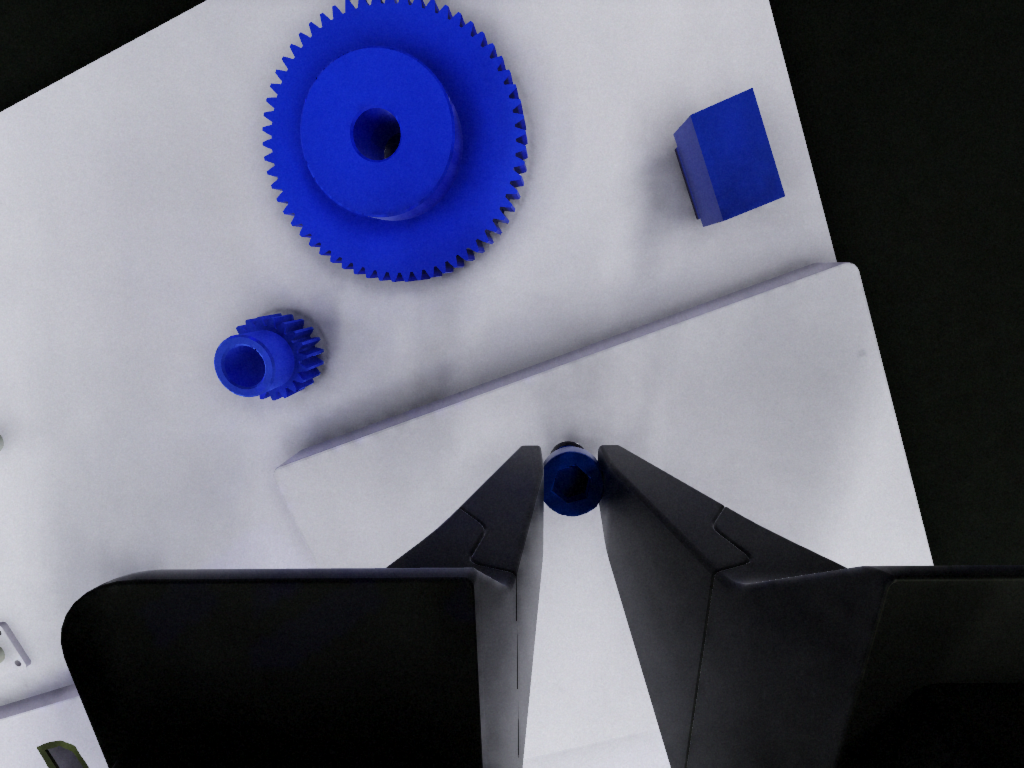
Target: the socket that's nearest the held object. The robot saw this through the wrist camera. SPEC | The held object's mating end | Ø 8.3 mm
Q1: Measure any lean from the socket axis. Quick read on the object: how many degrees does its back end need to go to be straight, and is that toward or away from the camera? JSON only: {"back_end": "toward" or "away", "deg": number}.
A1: {"back_end": "away", "deg": 12}
